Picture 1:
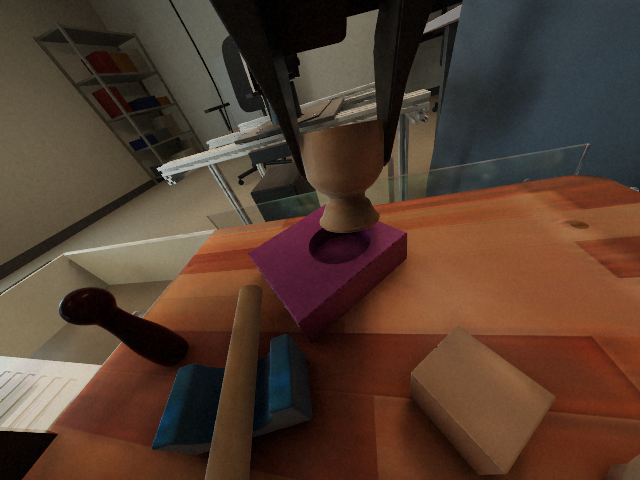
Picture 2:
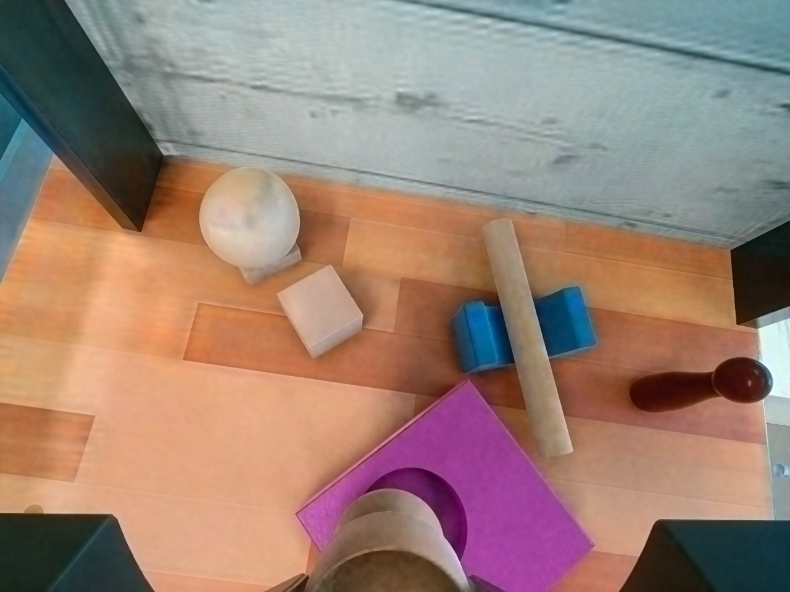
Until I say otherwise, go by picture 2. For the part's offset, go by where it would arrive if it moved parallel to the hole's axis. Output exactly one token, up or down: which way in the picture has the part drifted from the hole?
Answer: down

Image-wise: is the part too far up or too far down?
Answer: Too far down

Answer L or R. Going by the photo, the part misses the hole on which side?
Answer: L

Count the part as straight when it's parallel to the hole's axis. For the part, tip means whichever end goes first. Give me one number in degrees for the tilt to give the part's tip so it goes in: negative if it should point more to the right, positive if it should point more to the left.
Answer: +5°

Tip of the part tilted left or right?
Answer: Right

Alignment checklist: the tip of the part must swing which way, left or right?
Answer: left

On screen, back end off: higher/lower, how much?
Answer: Lower, 12°

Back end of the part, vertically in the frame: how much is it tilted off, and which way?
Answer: 12°, down

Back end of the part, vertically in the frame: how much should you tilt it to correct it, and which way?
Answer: 12°, up
